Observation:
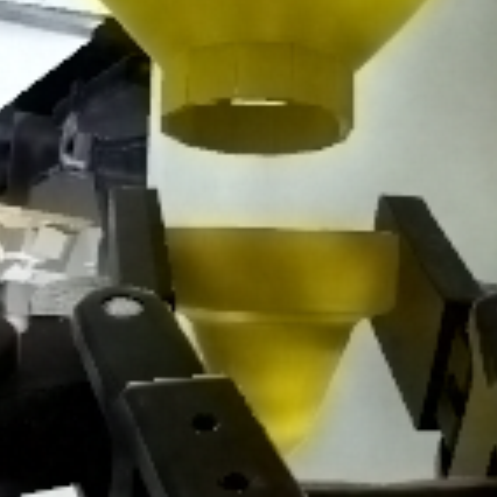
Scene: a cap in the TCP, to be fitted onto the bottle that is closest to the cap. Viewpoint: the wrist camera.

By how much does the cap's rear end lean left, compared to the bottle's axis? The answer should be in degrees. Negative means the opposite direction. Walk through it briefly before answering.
Leading end at [274, 230]
30 mm back along its center line: [268, 423]
If it were straight, that would be at [269, 426]
The difference has a component of 0.7 px left
At about 6.52 px/mm, that's 0.7 / 6.52 = 0.1 mm
Its rear end leans asin(0.1 / 30) = 0° that way
Final answer: 0
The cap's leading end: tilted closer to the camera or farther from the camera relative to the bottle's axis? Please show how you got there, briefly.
If it were straight, the cap would be seen about 78° from end-on
It's seen about 89° from end-on
Its rear end leans 89 - 78 = 11° farther from the camera, so its leading end points closer to the camera
Final answer: Closer
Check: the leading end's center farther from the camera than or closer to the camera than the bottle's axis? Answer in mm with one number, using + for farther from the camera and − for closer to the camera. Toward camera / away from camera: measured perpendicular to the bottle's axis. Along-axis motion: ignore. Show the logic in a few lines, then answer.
Leading end at [274, 230], bottle at [255, 129]
Gap along the axis ≈ 18.6 mm
Pushed straight on, it lands at [276, 115]
Its miss has a component of 14.0 px closer to the camera
Scale that way ≈ 1.9 px/mm
Offset = 14.0 / 1.9 = 7.4 mm
Final answer: -7.4
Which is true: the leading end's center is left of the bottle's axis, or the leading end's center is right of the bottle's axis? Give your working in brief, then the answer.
Leading end at [274, 230], bottle at [255, 129]
Gap along the axis ≈ 18.6 mm
Pushed straight on, it lands at [276, 115]
Its miss has a component of 20.3 px right
Scale that way ≈ 6.17 px/mm
Offset = 20.3 / 6.17 = 3.3 mm
Final answer: Right
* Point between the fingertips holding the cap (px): [262, 243]
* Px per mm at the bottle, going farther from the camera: 1.8
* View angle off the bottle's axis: 72°
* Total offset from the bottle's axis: 8.1 mm
